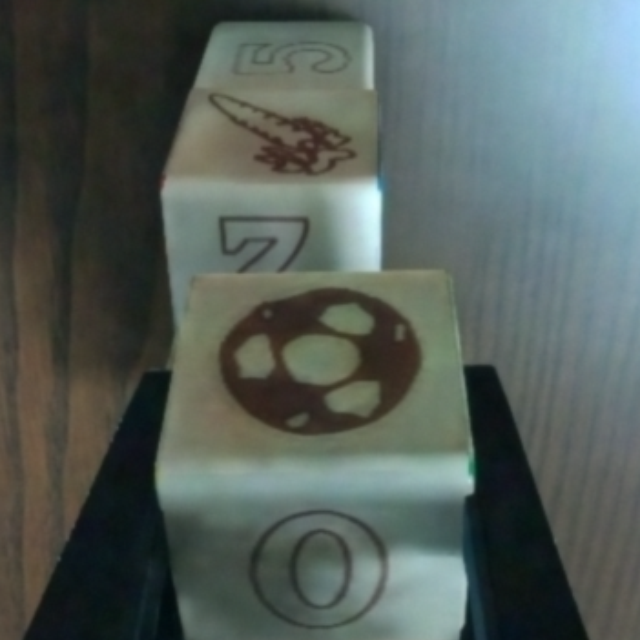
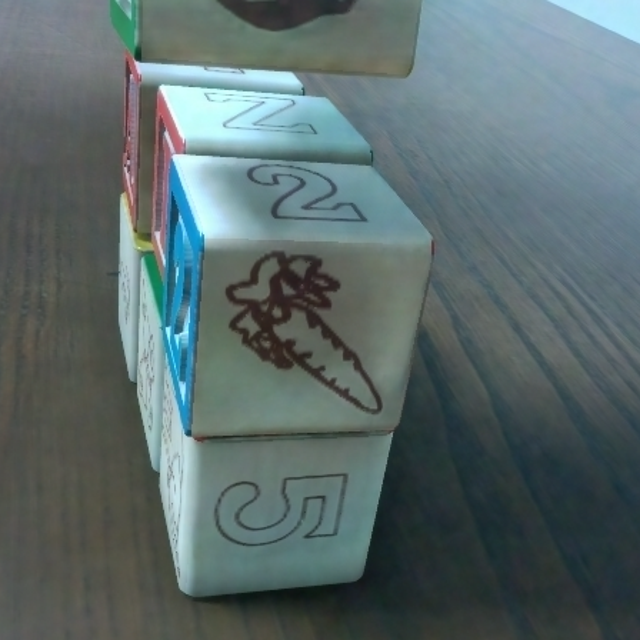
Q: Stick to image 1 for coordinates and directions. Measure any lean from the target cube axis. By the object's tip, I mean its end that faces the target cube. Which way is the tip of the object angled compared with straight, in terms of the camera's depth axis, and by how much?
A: Toward the camera, 4.6°

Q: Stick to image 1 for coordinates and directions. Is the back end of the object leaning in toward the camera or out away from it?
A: away

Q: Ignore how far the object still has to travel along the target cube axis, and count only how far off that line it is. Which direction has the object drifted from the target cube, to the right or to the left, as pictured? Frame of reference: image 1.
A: It has drifted to the right.

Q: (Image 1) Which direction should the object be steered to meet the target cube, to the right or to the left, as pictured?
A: It should be steered to the left.

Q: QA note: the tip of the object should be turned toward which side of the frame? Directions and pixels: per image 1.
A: Right

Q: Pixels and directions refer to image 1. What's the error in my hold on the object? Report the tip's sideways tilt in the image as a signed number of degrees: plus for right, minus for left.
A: -1.7°

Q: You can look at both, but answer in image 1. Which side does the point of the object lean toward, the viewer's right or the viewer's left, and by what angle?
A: The viewer's left, 1.7°
